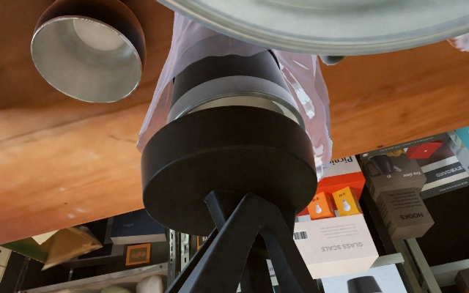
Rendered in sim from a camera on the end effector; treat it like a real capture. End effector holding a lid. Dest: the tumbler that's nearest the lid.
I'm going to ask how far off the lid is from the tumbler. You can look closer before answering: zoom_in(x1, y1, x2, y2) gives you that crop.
zoom_in(100, 23, 370, 293)
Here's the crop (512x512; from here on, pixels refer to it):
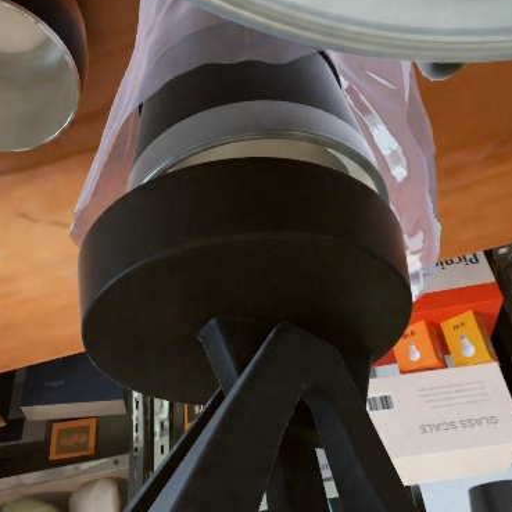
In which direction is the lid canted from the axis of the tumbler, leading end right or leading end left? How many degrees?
0°
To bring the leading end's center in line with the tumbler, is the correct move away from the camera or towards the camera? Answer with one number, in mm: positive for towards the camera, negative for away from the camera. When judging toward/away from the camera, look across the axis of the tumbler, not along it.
-7.4
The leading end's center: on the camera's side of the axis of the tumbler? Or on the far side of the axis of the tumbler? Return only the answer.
camera's side
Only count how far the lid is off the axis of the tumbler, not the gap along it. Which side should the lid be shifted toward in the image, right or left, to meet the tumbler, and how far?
Right, 4.8 mm
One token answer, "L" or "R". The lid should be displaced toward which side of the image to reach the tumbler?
R
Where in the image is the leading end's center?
(243, 273)
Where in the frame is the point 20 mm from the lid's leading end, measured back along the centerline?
(251, 350)
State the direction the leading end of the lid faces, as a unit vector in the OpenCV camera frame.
[-0.10, -0.77, 0.63]
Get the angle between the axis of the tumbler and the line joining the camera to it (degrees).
51°
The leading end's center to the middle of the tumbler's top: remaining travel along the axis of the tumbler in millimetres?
16.8 mm
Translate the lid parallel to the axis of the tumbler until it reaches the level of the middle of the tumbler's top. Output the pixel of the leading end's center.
(237, 219)
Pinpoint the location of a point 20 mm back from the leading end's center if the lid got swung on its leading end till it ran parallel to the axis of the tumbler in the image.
(252, 350)
